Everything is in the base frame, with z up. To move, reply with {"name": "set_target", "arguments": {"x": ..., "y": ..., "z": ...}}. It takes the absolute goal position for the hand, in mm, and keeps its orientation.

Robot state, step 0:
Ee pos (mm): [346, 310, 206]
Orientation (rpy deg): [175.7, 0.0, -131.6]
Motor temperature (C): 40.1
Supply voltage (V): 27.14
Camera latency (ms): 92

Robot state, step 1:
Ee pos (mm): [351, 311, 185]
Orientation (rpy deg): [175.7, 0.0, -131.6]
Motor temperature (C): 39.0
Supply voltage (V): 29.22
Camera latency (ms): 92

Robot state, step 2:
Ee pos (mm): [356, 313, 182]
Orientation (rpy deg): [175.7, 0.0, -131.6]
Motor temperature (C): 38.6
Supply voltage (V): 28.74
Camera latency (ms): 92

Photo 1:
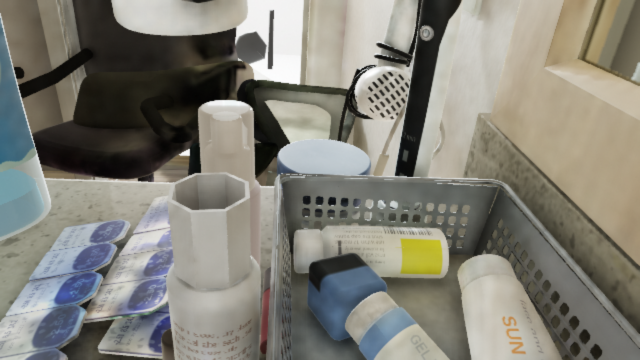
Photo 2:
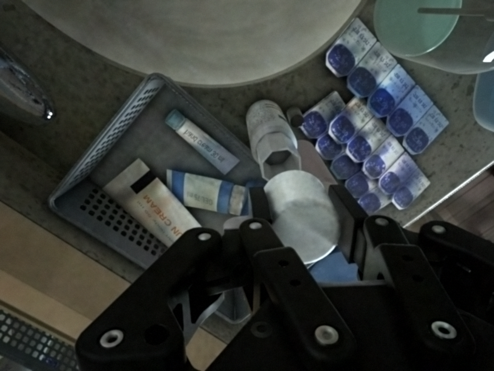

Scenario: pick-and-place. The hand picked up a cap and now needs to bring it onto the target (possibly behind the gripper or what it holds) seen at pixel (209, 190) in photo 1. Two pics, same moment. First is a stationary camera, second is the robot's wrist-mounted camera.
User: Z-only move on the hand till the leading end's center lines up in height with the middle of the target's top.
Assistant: {"name": "set_target", "arguments": {"x": 356, "y": 313, "z": 125}}

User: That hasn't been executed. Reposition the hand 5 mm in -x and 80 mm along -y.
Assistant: {"name": "set_target", "arguments": {"x": 351, "y": 233, "z": 182}}

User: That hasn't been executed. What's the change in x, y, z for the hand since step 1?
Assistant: [5, 2, -3]
